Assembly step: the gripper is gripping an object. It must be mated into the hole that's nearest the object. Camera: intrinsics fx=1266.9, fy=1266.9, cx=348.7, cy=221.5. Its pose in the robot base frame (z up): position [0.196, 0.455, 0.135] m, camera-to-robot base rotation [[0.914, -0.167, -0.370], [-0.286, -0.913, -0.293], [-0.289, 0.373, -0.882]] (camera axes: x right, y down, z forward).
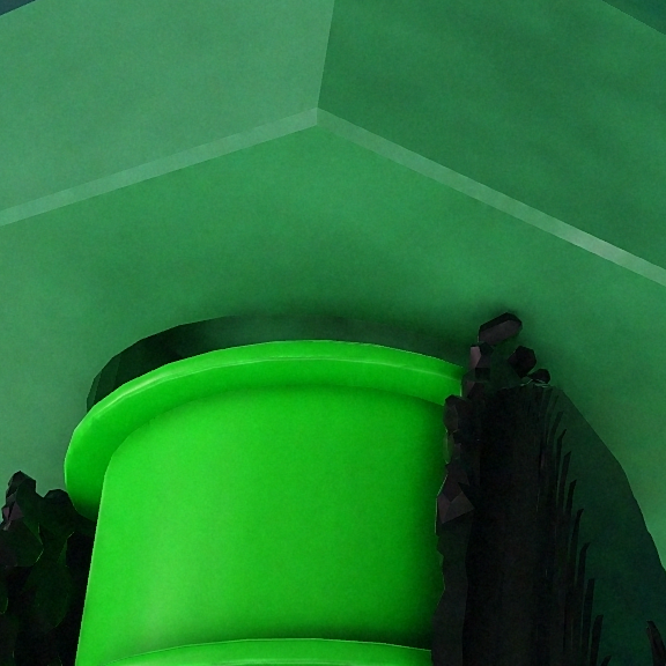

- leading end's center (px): [321, 466]
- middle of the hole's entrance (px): [327, 449]
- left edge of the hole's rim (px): [86, 418]
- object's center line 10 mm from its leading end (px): [316, 604]
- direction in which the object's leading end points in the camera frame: [0.02, -0.76, 0.65]
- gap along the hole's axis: 3.8 mm
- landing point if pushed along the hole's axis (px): [327, 418]
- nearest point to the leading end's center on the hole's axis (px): [321, 496]
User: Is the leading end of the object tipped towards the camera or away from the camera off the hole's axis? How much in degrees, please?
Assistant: away, 3°
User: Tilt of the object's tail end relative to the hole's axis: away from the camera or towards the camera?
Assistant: towards
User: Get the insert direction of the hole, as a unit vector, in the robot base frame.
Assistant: [0.00, 0.51, -0.86]
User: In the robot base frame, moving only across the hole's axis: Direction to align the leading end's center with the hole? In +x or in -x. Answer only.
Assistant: -x
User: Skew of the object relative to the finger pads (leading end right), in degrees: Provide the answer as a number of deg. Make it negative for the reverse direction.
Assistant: -1
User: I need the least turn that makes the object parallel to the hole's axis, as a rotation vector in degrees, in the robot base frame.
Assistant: [0, -5, -3]
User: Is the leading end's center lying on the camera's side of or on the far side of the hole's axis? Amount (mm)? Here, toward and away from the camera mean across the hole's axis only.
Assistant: camera's side, 4.6 mm
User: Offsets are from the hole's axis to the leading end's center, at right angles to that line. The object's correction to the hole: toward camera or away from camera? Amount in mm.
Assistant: Away from camera, 4.6 mm.
